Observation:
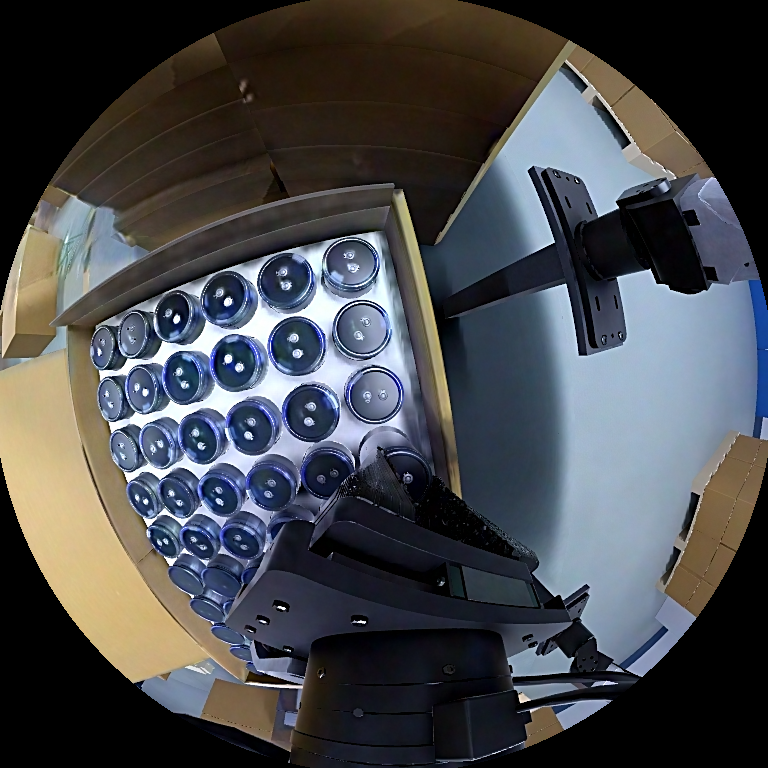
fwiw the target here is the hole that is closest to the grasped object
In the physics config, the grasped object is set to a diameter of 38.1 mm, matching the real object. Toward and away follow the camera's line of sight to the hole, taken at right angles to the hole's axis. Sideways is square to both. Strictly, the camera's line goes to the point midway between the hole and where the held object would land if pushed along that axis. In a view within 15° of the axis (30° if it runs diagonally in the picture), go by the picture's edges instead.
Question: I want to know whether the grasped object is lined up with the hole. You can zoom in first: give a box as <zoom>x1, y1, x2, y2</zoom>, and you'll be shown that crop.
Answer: <zoom>340, 400, 440, 500</zoom>
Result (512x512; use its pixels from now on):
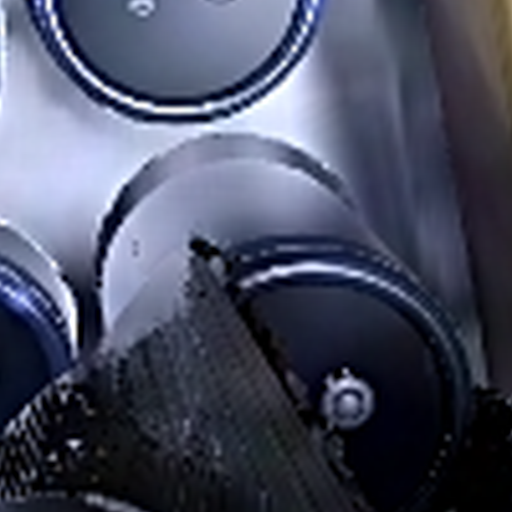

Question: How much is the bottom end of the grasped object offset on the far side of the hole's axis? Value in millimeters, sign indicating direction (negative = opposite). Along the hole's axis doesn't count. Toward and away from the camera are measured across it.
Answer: 0.3

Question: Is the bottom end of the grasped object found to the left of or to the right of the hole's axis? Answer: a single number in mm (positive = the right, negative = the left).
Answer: -0.8

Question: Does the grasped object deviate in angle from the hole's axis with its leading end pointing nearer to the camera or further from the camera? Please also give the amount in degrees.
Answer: further, 4°
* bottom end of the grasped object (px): (237, 289)
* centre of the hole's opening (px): (231, 264)
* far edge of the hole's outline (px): (284, 372)
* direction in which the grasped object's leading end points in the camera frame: [-0.14, -0.03, 0.99]
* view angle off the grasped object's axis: 19°
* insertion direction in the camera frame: [-0.16, -0.09, 0.98]
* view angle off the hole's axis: 22°
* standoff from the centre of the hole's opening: 9.1 mm
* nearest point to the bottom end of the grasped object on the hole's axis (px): (241, 285)
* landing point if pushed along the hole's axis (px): (226, 268)
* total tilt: 4°
